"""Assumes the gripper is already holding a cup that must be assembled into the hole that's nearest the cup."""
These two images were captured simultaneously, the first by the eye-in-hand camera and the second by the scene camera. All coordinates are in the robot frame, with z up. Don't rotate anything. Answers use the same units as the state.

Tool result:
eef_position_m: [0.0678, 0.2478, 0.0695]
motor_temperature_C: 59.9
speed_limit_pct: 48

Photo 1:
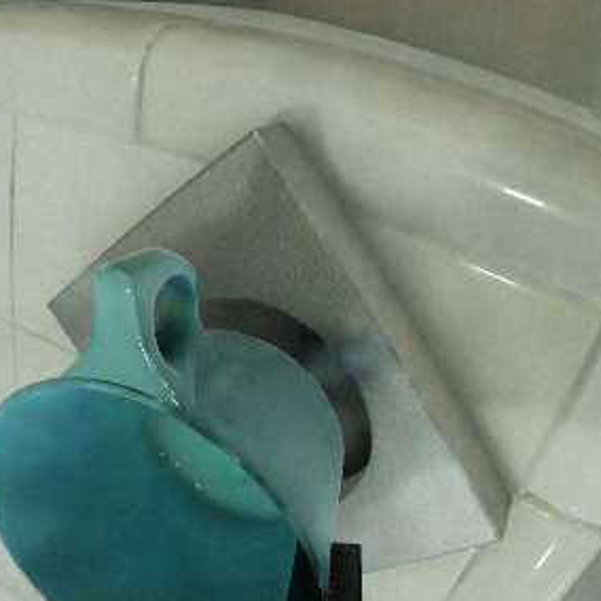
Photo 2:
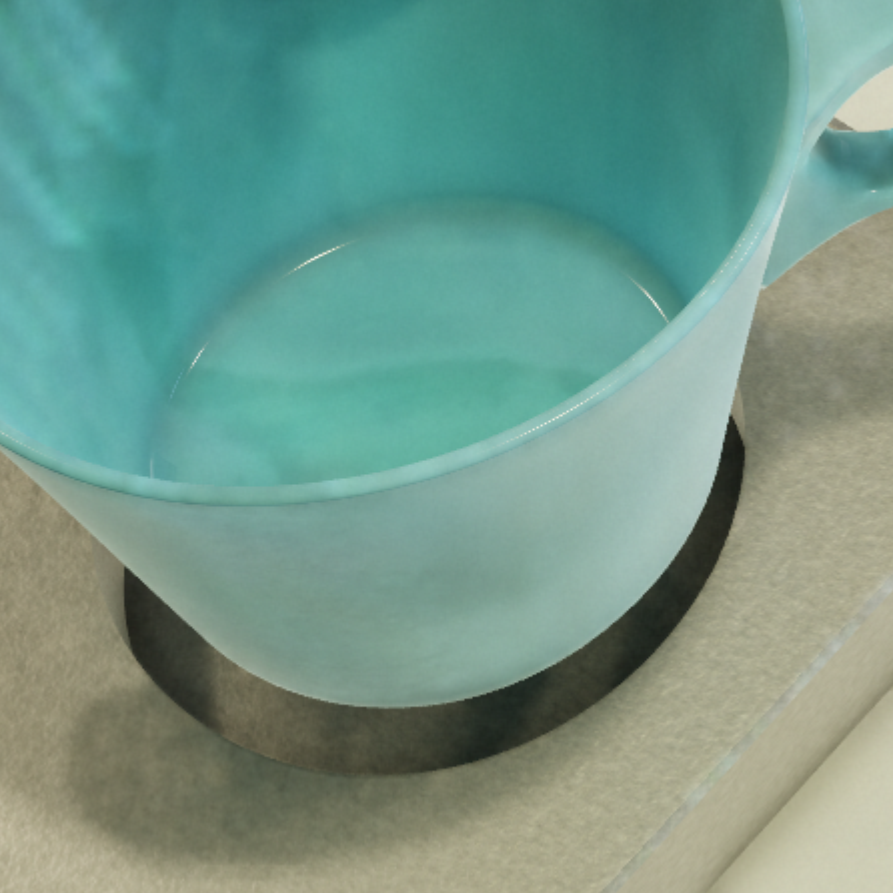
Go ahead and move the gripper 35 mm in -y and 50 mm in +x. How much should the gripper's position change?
[0.0500, -0.0350, 0.0000]
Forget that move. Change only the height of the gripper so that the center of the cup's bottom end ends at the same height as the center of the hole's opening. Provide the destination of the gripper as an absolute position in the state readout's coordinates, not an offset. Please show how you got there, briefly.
Now at [0.0678, 0.2478, 0.0695]
Move by [0.0000, 0.0000, -0.0045]
x: 0.0678 + 0.0000 = 0.0678
y: 0.2478 + 0.0000 = 0.2478
z: 0.0695 - 0.0045 = 0.0650
=> [0.0678, 0.2478, 0.0650]
